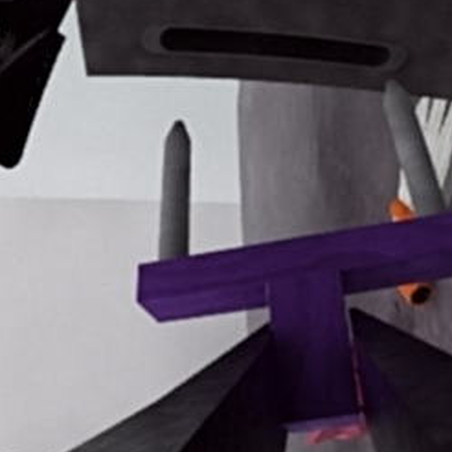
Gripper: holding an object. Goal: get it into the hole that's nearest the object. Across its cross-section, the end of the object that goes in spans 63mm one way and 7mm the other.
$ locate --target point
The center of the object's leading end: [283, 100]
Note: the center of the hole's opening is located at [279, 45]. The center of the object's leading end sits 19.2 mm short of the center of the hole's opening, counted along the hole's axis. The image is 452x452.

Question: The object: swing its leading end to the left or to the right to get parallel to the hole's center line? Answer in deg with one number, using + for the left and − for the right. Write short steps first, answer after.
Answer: Leading end at [283, 100]
50 mm back along its center line: [305, 276]
If it were straight, that would be at [300, 289]
The difference has a component of 5.7 px to the right
At about 4.85 px/mm, that's 5.7 / 4.85 = 1.2 mm
Its tail end leans asin(1.2 / 50) = 1° that way, so its leading end points to the left
So: -1
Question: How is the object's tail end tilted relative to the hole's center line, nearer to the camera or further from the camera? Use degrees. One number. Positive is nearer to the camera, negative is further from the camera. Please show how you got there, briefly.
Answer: If it were straight, the object would be seen about 52° from end-on
It's seen about 44° from end-on
Its tail end leans 52 - 44 = 8° nearer to the camera, so its leading end points further from the camera
So: 8
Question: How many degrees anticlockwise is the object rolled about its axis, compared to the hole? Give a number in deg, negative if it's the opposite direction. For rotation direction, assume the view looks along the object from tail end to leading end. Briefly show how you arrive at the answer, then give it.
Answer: Across its leading end, its midline runs from [172, 124] to [398, 82]
Matched to the hole, that would run from [166, 94] to [391, 111]
So it's rolled about 21° anticlockwise
So: 21
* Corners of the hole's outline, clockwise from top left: [159, 27], [395, 47], [384, 68], [159, 51]
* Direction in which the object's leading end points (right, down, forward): [-0.10, -0.87, 0.48]
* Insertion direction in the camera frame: [-0.08, -0.93, 0.36]
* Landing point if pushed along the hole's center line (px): [278, 47]
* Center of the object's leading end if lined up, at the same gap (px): [284, 99]
